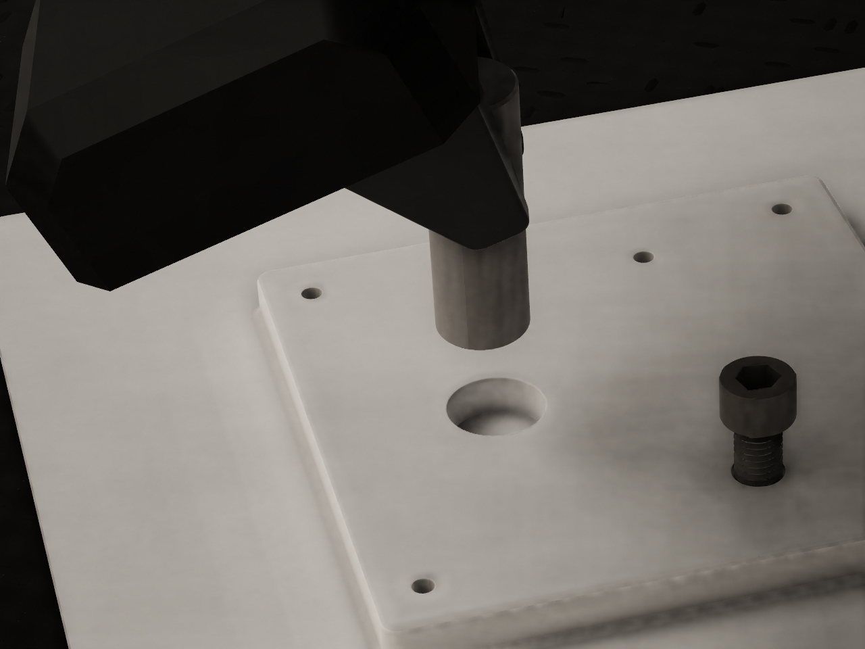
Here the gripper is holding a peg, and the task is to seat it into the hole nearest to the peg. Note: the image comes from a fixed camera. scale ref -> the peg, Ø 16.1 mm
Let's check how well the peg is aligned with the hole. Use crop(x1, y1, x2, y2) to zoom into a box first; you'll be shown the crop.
crop(250, 190, 650, 590)
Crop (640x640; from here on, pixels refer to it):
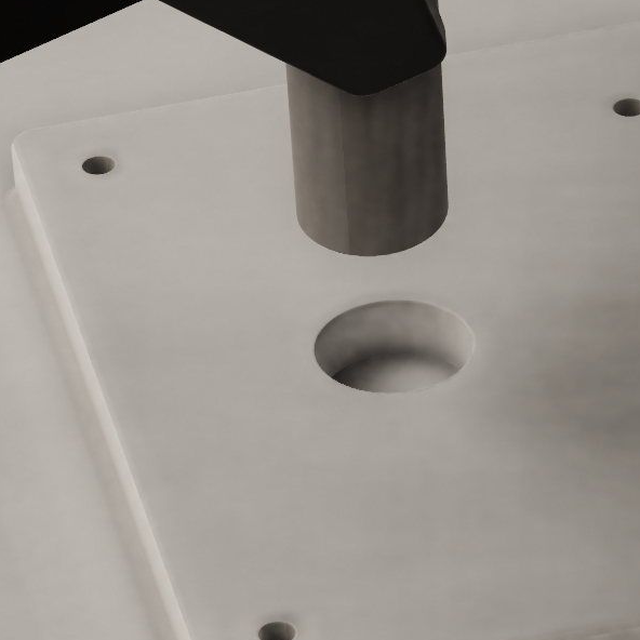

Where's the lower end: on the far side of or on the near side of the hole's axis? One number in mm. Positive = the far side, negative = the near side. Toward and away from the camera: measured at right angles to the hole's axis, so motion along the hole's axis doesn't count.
-5.8

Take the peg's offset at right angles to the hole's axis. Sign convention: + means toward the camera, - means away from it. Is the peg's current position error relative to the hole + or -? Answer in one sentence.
The error is +.

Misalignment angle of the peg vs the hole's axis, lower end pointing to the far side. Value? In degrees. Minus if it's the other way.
5

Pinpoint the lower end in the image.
(372, 211)

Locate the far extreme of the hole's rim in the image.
(391, 299)

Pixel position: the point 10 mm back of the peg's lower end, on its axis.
(367, 137)

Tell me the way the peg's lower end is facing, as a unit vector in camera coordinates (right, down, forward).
[0.06, 0.78, 0.62]

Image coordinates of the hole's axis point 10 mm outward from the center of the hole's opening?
(389, 269)

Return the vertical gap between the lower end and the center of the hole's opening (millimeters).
21.5 mm

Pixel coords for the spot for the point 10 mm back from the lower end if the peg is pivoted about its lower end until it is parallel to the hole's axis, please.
(367, 132)
